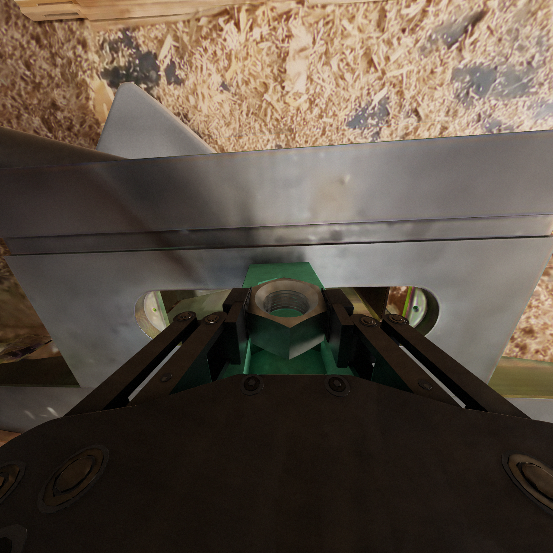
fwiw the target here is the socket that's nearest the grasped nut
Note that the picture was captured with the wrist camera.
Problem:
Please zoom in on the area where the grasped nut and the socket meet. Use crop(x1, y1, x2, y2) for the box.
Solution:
crop(190, 240, 400, 450)
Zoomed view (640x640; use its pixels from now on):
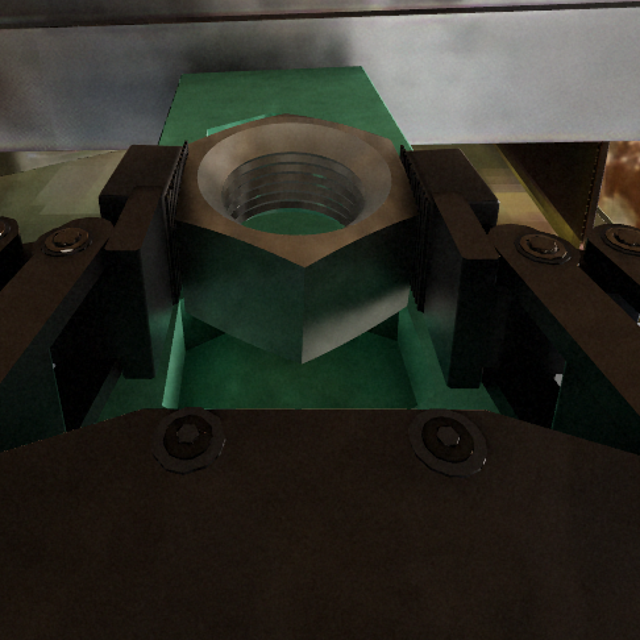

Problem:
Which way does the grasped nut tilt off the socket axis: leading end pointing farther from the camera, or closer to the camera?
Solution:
farther

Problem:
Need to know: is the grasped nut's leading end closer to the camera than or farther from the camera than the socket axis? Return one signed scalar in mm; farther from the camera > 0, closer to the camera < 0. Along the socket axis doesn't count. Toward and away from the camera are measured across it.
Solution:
8.8

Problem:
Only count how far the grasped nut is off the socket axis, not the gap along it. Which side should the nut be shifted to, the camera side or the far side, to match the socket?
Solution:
The camera side, 8.8 mm.

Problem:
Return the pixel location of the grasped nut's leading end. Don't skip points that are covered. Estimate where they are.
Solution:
(292, 267)

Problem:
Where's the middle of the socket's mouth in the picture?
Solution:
(294, 340)

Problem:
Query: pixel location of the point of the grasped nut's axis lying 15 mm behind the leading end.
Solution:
(293, 192)

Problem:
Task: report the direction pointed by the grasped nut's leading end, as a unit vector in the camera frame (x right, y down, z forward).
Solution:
[0.01, 0.88, 0.48]

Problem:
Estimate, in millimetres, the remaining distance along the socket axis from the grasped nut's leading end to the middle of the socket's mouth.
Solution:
7.2 mm

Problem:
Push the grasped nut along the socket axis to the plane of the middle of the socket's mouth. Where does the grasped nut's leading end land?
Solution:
(292, 302)
